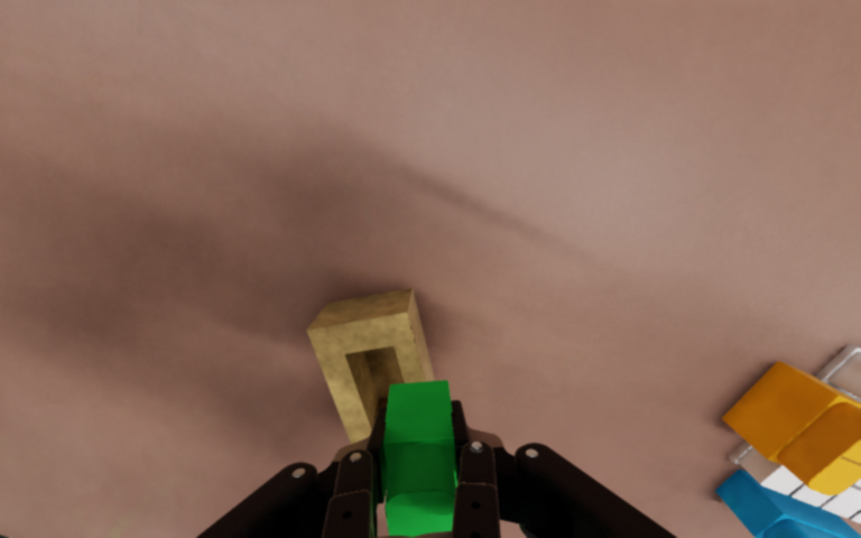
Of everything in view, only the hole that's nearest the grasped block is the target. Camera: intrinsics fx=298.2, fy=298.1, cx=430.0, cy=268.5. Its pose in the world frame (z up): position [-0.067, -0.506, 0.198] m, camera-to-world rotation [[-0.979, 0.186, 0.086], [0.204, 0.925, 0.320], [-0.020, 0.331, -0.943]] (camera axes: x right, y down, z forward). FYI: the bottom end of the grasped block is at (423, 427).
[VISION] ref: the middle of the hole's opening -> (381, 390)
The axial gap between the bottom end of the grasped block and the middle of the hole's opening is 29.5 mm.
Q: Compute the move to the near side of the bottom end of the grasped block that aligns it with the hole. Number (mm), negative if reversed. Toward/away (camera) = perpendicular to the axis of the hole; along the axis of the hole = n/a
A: -5

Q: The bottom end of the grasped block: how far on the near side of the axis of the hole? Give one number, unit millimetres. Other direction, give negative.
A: 5

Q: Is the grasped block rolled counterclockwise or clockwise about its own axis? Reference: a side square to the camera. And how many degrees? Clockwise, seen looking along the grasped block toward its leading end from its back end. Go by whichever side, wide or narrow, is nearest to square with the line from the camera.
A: Counterclockwise, 3.2°

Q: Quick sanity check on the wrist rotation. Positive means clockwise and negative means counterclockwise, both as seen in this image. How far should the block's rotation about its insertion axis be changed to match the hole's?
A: -8.2°

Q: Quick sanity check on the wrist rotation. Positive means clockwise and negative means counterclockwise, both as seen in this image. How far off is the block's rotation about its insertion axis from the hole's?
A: 8.2°

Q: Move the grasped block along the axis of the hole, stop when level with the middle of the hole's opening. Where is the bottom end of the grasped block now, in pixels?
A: (424, 390)

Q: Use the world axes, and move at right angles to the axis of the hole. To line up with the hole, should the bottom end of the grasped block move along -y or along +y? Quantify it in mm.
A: -y, 6 mm

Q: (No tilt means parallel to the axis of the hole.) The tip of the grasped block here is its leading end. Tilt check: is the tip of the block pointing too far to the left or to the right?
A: left

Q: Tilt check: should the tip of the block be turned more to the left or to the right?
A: right

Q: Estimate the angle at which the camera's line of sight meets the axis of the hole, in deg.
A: 42.5°

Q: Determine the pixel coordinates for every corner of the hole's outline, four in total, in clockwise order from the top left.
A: (344, 354), (393, 345), (416, 423), (371, 429)

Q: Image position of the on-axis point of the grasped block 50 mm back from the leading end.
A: (424, 526)

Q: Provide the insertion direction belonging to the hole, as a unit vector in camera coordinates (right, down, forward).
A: [0.02, -0.33, 0.94]

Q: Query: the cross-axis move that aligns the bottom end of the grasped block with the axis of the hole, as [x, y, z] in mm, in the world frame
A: [28.1, -5.5, 0.0]

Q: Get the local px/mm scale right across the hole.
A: 1.5

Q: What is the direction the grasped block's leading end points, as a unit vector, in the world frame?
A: [0.06, 0.01, -1.00]

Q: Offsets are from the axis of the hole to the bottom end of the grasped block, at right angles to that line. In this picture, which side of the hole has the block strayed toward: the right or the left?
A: It has strayed toward the right.
